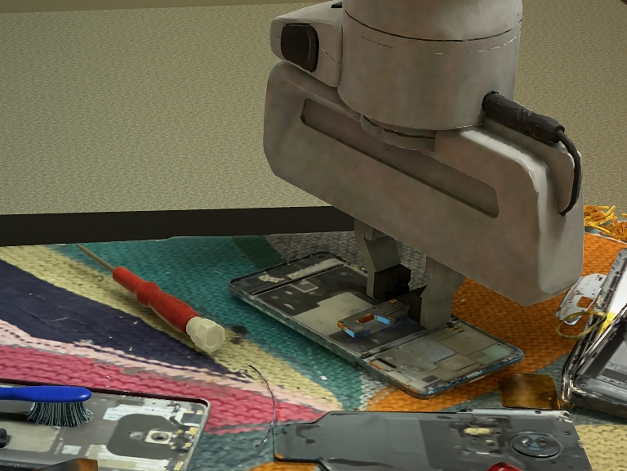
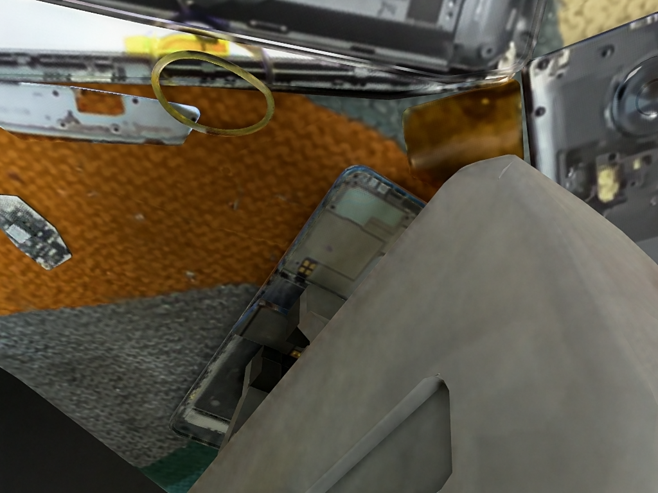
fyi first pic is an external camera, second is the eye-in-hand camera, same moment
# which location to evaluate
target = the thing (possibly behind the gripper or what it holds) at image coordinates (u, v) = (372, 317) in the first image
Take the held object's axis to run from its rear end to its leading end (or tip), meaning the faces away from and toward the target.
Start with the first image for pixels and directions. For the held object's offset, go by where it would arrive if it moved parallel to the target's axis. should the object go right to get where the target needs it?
no

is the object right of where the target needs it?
yes

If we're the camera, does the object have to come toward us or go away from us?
away from us

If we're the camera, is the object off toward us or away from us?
toward us
